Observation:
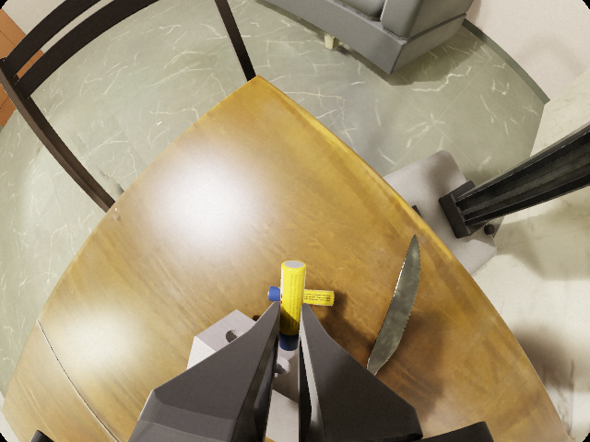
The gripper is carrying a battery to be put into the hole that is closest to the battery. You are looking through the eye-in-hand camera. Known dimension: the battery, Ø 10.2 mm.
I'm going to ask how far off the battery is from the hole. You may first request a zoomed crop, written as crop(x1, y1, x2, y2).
crop(230, 260, 350, 380)
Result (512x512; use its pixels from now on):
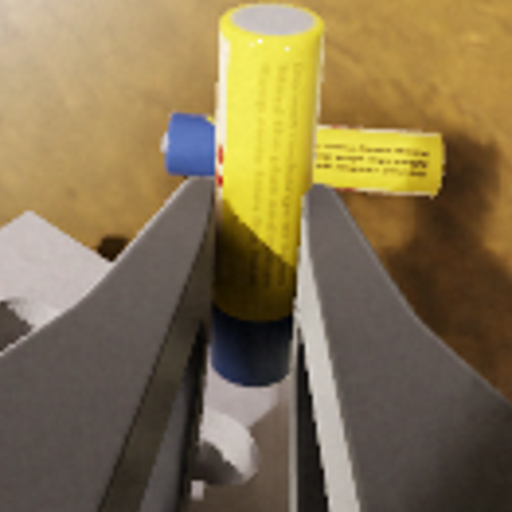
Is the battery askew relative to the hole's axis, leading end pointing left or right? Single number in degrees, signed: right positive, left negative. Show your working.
Leading end at (252, 367)
30 mm back along its center line: (266, 146)
If it were straight, that would be at (360, 166)
The difference has a component of 92.9 px left
At about 9.72 px/mm, that's 92.9 / 9.72 = 9.6 mm
Its rear end leans asin(9.6 / 30) = 19° that way, so its leading end points right
Answer: 19
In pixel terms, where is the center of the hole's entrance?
(208, 445)
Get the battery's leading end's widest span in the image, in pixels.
89 px
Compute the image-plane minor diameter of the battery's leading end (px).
55 px
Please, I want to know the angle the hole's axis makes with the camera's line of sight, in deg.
47°
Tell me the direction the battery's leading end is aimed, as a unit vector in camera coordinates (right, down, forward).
[-0.05, 0.98, 0.21]
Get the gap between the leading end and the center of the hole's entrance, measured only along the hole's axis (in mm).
14.5 mm
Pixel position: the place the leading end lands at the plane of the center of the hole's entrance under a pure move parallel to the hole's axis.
(209, 445)
